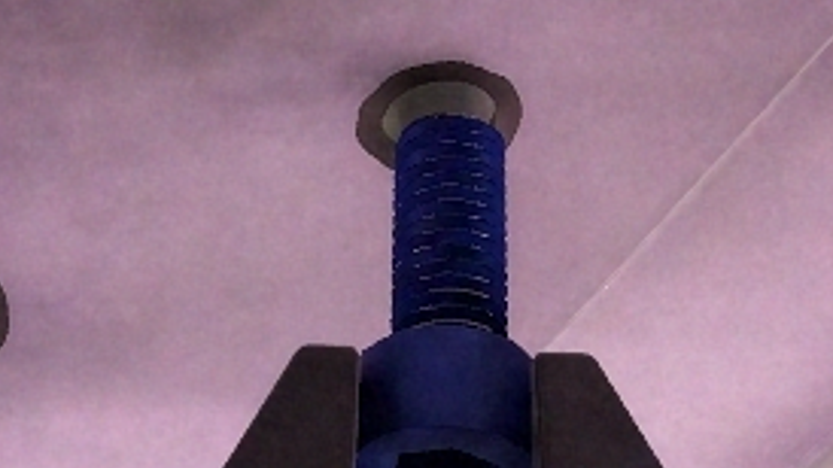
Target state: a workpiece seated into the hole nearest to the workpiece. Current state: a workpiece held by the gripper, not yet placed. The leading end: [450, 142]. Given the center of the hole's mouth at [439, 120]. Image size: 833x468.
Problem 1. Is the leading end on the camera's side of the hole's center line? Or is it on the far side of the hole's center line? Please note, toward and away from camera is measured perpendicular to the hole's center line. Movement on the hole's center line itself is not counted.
Camera's side
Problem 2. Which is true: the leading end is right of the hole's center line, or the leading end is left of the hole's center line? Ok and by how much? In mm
1 mm right
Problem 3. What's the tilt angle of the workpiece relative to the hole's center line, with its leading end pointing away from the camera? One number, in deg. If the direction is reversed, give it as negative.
-2
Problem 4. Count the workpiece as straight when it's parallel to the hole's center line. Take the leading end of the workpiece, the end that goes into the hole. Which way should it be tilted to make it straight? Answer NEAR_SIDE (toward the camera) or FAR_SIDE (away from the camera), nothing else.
FAR_SIDE
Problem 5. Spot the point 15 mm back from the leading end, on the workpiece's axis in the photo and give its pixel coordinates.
[445, 309]
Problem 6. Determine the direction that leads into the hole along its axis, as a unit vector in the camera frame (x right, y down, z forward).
[-0.10, -0.75, 0.65]
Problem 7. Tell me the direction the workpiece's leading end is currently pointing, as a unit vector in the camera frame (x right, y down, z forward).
[0.06, -0.79, 0.61]
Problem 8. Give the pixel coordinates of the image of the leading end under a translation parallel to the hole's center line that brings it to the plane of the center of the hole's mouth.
[443, 104]
